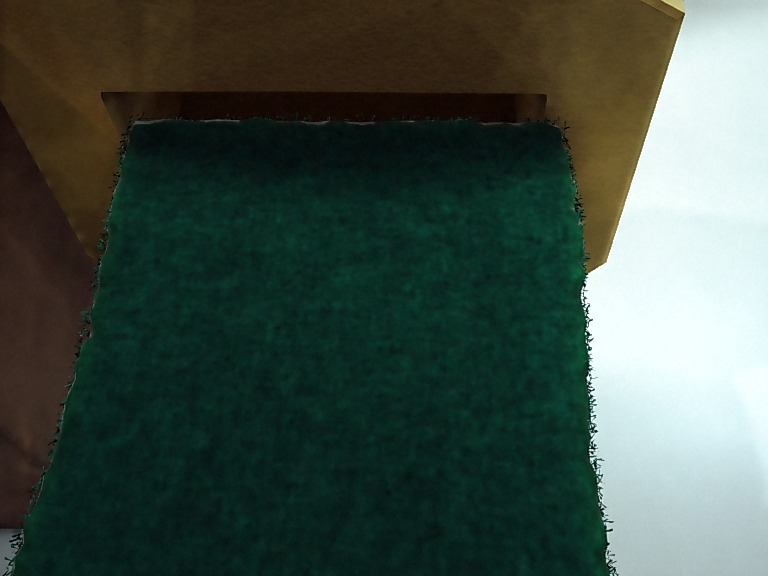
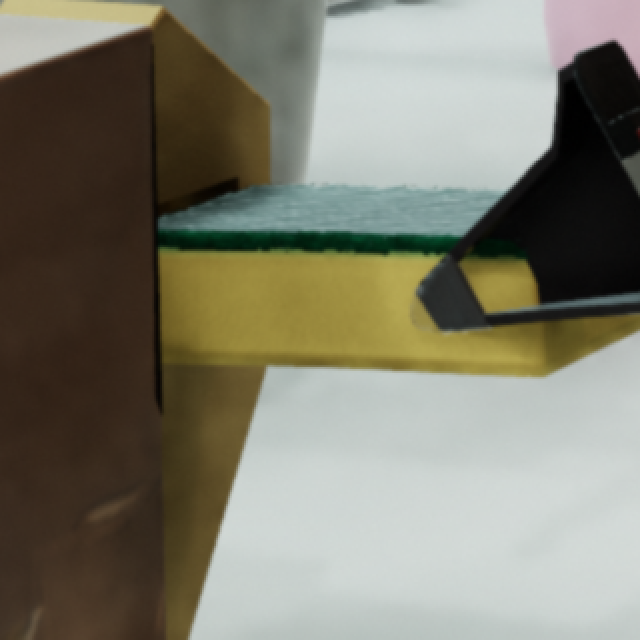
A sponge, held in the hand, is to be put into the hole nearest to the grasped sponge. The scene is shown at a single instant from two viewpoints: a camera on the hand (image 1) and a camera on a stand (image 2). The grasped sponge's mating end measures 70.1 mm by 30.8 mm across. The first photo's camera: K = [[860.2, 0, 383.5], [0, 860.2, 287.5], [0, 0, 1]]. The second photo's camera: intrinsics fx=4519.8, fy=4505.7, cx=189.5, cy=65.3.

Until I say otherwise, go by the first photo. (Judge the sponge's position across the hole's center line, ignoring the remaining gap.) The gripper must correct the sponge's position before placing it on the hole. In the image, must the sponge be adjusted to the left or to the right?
To the left
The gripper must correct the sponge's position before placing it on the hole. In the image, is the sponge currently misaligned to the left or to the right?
To the right
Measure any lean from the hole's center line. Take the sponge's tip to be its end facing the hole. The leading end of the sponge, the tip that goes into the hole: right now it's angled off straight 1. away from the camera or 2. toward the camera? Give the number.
1
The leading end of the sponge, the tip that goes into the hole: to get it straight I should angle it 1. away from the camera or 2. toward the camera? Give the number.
2
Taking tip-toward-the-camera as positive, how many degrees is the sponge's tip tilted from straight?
-4 degrees
